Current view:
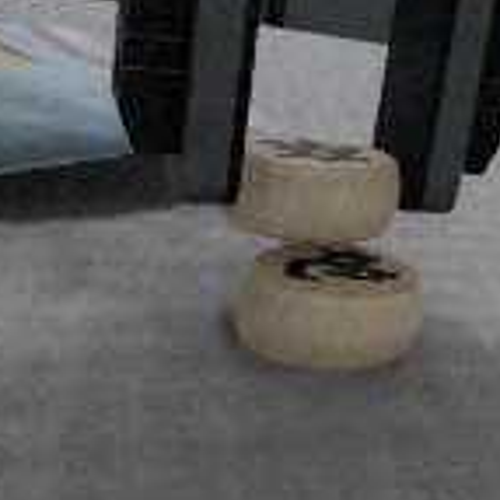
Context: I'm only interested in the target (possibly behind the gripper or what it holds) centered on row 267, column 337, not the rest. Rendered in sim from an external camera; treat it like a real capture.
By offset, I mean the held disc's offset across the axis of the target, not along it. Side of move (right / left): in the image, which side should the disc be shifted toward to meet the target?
Right
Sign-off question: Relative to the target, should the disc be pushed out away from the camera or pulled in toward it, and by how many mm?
In toward the camera, 7.6 mm
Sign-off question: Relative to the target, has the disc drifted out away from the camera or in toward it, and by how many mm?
Out away from the camera, 7.6 mm
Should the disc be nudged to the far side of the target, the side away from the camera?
No
